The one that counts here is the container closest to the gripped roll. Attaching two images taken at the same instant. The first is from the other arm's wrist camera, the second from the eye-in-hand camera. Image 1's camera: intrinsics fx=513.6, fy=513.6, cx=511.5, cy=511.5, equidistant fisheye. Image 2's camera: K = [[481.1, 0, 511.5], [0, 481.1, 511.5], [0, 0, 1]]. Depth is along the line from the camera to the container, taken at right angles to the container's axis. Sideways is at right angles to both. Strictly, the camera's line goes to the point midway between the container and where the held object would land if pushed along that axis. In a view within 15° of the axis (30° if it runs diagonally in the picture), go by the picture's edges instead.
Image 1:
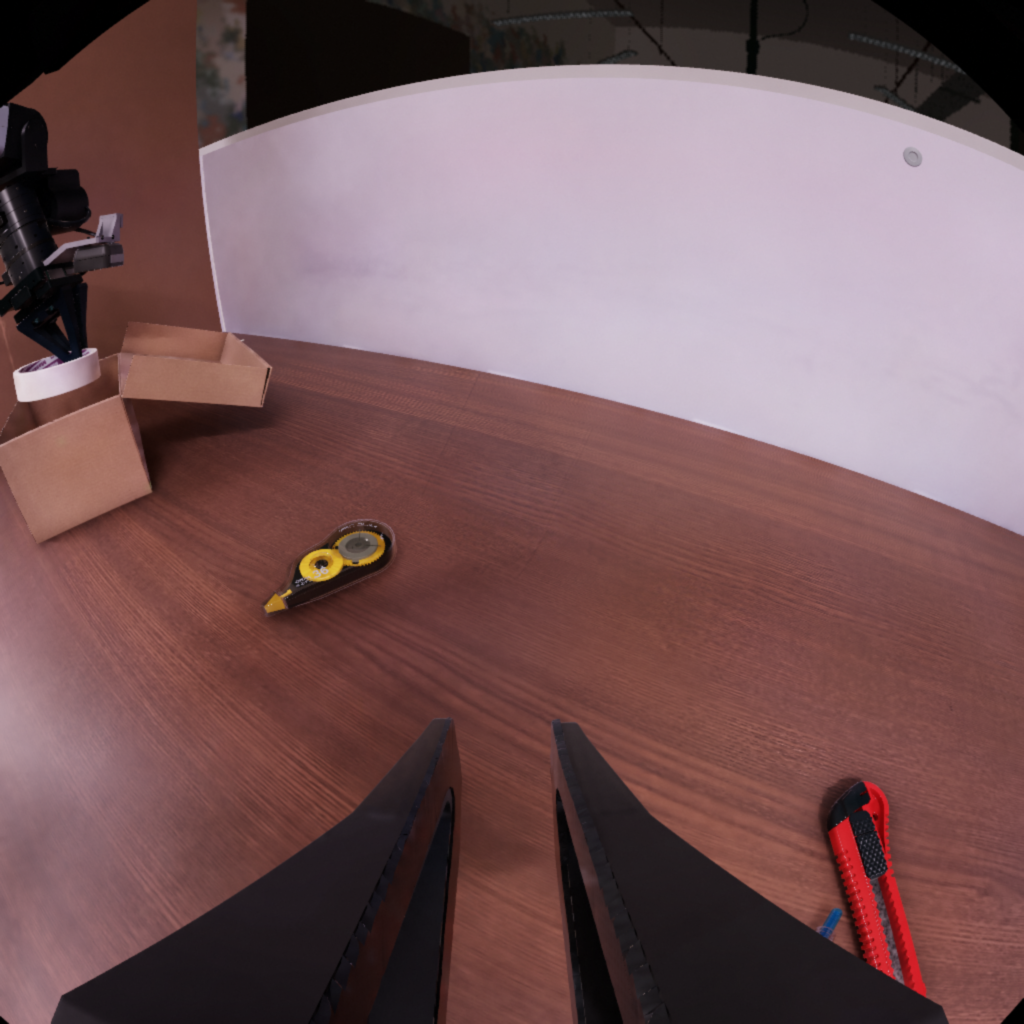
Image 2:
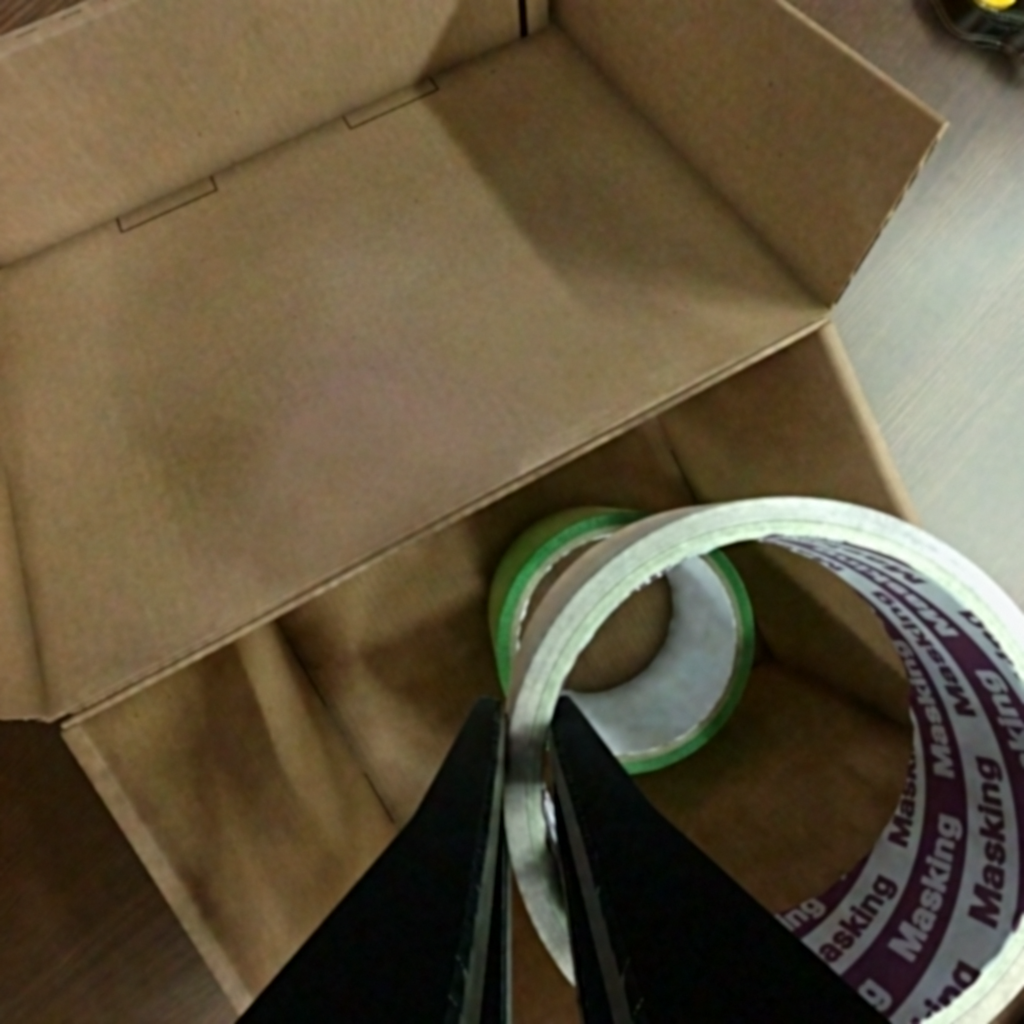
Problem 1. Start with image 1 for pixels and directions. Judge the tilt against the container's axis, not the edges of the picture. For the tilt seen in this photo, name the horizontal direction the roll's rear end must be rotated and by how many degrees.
Left, 7°
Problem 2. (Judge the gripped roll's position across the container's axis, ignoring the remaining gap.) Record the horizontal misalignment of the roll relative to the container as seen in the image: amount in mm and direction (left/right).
2.3 mm left
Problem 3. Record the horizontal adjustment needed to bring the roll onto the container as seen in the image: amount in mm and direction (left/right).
2.3 mm right
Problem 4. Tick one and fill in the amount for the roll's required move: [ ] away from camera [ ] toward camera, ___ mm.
Away from camera, 26.2 mm
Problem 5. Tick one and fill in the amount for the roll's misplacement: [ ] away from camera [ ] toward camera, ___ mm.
Toward camera, 26.2 mm
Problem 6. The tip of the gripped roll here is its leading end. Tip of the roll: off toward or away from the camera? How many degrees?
Toward, 2°
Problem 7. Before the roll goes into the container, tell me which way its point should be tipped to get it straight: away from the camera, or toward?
Away
